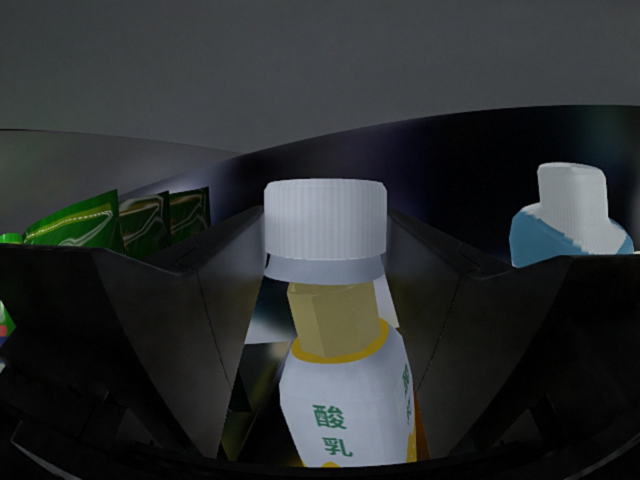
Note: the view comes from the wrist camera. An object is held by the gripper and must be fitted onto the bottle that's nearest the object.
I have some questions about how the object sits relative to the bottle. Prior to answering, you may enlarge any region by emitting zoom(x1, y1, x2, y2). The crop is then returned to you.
zoom(210, 160, 420, 370)
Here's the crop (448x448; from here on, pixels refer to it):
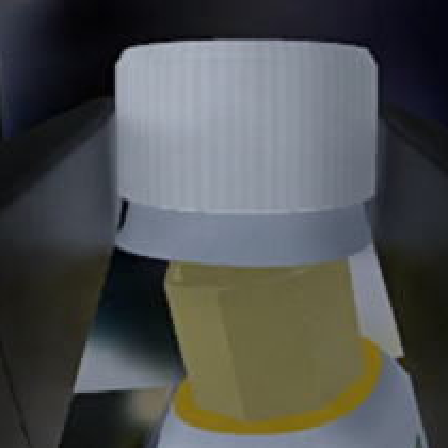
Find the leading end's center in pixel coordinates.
[246, 234]
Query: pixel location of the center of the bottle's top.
[253, 253]
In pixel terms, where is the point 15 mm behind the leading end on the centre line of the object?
[246, 130]
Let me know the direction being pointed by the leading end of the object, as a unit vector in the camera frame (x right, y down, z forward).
[0.00, 0.99, 0.11]
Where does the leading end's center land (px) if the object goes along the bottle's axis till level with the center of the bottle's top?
[255, 277]
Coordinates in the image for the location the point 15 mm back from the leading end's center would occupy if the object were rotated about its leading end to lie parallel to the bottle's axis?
[225, 133]
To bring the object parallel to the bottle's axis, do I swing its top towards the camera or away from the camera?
towards
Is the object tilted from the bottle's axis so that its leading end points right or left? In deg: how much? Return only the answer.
left, 11 degrees
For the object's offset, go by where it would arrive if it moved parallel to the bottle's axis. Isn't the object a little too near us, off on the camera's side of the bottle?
Yes
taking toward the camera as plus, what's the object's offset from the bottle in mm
+11.7 mm
